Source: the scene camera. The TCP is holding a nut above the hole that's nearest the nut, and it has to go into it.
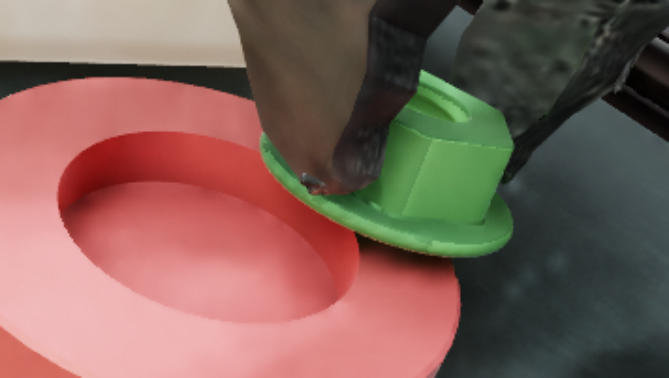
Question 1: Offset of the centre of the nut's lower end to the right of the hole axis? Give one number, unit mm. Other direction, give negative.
18.2

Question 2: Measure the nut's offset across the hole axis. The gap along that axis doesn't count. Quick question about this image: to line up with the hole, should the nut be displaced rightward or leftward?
It should be displaced leftward.

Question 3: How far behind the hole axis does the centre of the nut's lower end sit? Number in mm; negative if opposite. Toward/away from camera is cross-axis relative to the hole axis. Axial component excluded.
15.4

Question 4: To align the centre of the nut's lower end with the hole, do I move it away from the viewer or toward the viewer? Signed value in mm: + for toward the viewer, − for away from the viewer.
15.4

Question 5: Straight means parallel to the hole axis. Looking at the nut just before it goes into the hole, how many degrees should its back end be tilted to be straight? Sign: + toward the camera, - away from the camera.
+9°

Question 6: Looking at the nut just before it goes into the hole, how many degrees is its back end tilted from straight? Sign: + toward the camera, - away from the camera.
-9°
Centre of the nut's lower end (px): (384,189)
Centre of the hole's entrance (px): (214,218)
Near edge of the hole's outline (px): (170,307)
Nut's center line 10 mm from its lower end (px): (412,119)
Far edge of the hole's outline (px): (250,148)
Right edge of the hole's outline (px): (358,271)
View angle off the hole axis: 55 degrees
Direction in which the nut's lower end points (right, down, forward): [-0.35, 0.85, 0.40]
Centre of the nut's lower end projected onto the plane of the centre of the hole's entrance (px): (377,206)
